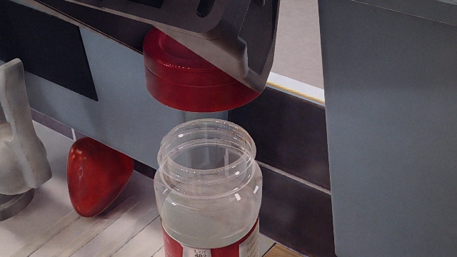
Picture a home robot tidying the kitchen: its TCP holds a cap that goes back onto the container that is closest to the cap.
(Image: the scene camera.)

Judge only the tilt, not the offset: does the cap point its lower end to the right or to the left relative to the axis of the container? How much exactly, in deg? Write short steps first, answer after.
Lower end at (206, 79)
10 mm back along its center line: (205, 55)
If it were straight, that would be at (204, 55)
The difference has a component of 0.3 px to the right
At about 2.78 px/mm, that's 0.3 / 2.78 = 0.1 mm
Its upper end leans asin(0.1 / 10) = 1° that way, so its lower end points to the left
=> left, 1°

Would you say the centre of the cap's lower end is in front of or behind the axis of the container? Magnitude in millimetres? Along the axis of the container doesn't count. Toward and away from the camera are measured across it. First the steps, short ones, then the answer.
Lower end at (206, 79), container at (205, 143)
Gap along the axis ≈ 30.1 mm
Pushed straight on, it lands at (209, 145)
Its miss has a component of 1.9 px toward the viewer
Scale that way ≈ 1.49 px/mm
Offset = 1.9 / 1.49 = 1.3 mm
=> in front, 1.3 mm
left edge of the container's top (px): (159, 146)
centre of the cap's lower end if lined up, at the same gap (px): (202, 78)
